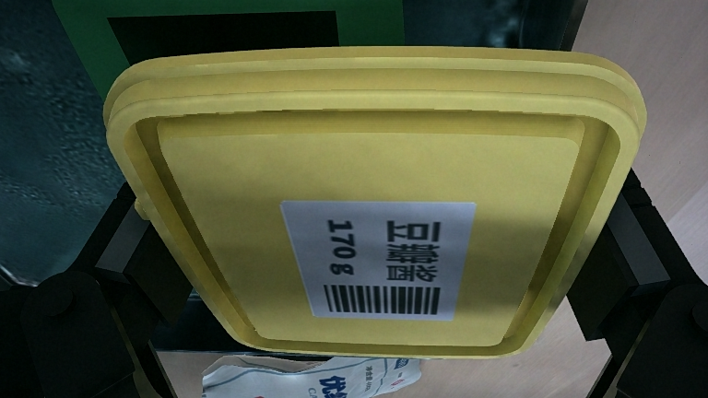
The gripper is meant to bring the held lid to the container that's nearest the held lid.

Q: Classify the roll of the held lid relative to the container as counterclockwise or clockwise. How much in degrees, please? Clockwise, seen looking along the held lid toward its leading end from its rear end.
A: 1° counterclockwise

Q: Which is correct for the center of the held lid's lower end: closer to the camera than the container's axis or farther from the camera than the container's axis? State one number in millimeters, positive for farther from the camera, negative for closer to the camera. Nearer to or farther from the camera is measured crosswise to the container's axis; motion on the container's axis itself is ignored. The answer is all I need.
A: -11.2

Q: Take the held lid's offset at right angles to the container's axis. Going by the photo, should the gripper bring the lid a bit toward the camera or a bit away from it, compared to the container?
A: A bit away from the camera, 11.2 mm.

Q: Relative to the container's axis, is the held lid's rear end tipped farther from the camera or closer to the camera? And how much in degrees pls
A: 1° farther

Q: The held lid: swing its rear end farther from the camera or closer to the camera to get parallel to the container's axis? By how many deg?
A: 1° closer

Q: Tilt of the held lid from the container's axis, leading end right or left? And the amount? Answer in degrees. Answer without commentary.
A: 0°
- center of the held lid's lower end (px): (365, 239)
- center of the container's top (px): (259, 126)
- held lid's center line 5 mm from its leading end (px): (364, 262)
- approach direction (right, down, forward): [0.05, -0.80, 0.60]
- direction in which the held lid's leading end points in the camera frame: [0.06, -0.81, 0.59]

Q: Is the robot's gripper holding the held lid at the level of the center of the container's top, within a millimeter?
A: no
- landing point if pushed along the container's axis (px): (371, 107)
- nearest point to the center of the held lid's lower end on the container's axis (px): (232, 253)
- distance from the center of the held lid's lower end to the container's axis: 27.1 mm
